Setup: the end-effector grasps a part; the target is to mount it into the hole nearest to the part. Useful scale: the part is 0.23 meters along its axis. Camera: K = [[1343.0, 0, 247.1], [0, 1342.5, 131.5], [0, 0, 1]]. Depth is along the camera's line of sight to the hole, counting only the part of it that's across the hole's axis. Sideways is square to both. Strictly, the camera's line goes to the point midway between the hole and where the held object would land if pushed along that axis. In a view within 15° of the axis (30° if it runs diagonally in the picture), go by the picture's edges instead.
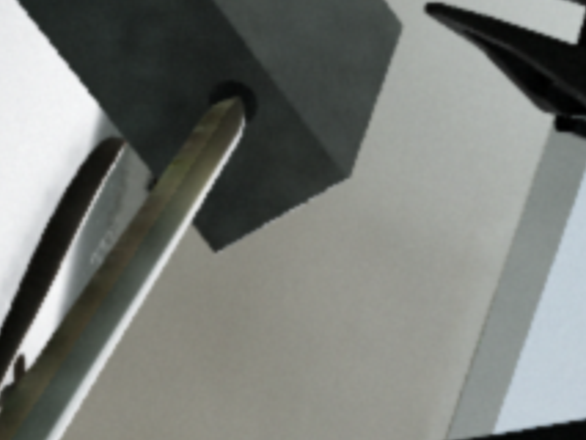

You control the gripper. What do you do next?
Swing the part's rear end 2.9° away from the viewer, pivoting on its leading end. Shift the part 2 mm away from the viewer. Then slide it straight in.
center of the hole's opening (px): (232, 103)
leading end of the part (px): (238, 100)
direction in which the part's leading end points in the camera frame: [0.21, -0.37, 0.90]
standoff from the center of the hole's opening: 2 mm
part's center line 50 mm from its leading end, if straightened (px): (111, 317)
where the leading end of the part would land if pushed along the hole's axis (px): (241, 94)
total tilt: 2.9°
